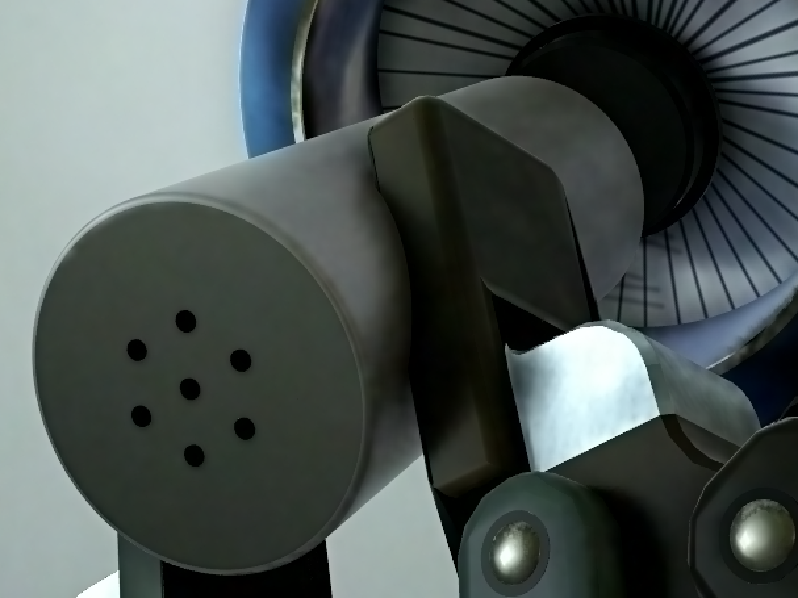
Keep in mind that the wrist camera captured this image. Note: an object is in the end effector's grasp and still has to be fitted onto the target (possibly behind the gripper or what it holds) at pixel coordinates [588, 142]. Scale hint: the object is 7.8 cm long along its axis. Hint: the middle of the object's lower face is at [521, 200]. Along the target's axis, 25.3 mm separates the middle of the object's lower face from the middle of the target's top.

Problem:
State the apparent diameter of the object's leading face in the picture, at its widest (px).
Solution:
251
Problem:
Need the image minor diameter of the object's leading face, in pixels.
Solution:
230
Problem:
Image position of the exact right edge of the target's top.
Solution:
[693, 156]
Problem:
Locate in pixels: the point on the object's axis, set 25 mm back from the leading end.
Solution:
[446, 243]
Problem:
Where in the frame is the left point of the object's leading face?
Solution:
[407, 183]
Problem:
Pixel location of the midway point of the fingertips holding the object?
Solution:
[332, 227]
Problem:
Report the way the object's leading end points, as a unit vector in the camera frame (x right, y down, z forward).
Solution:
[0.41, -0.16, 0.90]
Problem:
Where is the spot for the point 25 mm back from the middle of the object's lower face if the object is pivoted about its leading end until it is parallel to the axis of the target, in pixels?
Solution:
[438, 268]
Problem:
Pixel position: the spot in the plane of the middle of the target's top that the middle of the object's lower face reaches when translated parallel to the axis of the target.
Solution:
[588, 145]
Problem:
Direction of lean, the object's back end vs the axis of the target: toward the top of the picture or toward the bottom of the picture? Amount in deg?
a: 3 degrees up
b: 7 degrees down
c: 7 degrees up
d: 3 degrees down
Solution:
c
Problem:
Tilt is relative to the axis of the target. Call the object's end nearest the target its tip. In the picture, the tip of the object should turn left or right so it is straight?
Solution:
right
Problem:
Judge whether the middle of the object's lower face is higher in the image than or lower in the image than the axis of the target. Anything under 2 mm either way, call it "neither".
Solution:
neither
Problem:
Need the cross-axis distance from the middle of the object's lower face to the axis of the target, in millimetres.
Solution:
0
